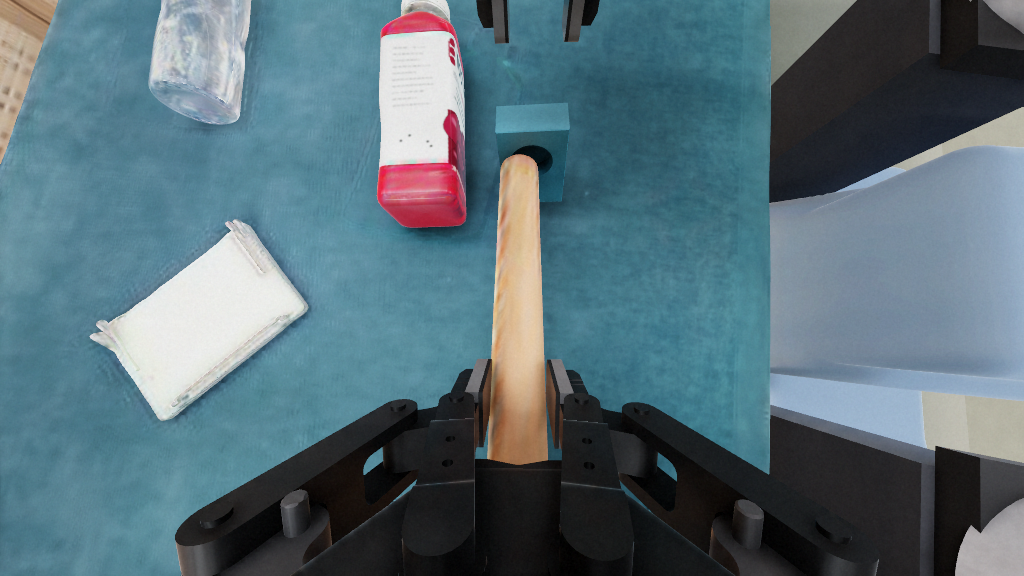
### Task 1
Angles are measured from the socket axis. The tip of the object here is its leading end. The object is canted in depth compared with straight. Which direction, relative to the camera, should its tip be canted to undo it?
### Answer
Toward the camera
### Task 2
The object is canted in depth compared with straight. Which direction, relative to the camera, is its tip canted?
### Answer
Away from the camera
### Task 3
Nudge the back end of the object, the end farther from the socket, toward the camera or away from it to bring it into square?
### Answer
Away from it
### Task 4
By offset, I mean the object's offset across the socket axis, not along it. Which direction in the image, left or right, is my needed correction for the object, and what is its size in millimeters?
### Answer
Right, 8 mm
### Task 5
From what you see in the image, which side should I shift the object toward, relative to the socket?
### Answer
The right
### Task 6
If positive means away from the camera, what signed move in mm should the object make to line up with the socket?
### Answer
-4 mm
